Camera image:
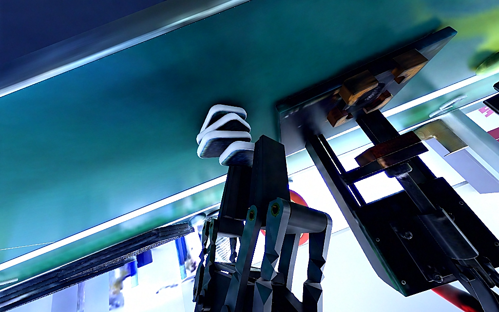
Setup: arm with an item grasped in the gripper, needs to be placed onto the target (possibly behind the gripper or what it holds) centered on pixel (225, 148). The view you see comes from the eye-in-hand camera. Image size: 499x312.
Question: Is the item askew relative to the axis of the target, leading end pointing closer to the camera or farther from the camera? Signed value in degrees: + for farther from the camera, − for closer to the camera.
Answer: 1
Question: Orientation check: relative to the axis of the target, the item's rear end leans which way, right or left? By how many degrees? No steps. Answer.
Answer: Left, 10°
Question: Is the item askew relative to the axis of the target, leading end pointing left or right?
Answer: Right
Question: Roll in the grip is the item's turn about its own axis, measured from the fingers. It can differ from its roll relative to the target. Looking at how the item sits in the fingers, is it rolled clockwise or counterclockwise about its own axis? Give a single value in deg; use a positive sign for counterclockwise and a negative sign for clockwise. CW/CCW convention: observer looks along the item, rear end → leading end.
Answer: 0
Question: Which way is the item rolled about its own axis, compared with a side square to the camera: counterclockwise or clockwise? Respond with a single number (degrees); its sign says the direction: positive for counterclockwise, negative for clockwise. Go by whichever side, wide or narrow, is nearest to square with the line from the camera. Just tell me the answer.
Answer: -35
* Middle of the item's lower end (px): [246, 149]
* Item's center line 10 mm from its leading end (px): [248, 159]
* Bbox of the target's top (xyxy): [199, 137, 251, 158]
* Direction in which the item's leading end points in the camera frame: [-0.17, -0.90, 0.39]
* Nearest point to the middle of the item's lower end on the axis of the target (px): [228, 156]
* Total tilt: 10°
